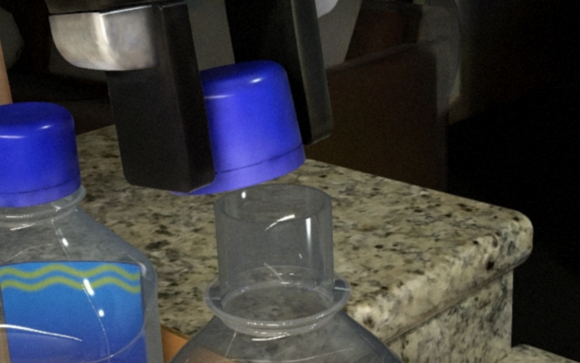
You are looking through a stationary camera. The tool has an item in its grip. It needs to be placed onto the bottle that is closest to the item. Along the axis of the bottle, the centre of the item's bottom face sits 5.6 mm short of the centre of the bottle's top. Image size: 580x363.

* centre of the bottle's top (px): [272, 202]
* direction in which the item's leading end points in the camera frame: [0.21, 0.96, 0.21]
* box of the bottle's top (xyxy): [214, 183, 331, 224]
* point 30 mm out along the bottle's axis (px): [265, 65]
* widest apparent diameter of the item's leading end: 142 px
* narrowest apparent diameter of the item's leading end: 29 px
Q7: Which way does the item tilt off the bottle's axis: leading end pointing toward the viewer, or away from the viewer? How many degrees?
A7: 6.7° toward
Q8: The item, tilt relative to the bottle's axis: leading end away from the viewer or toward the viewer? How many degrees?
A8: 6.7° toward
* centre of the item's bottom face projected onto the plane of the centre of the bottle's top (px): [238, 198]
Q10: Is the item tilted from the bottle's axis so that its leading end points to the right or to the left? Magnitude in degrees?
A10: 8.9° right
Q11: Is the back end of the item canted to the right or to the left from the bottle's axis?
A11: left
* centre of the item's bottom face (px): [236, 174]
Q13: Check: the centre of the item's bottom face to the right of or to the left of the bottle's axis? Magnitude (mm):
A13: 7.4 mm left
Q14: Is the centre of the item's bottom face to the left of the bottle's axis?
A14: yes
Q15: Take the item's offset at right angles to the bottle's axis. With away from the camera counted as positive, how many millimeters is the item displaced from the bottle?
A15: 4.0 mm
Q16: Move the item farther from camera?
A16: No
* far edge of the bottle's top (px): [270, 183]
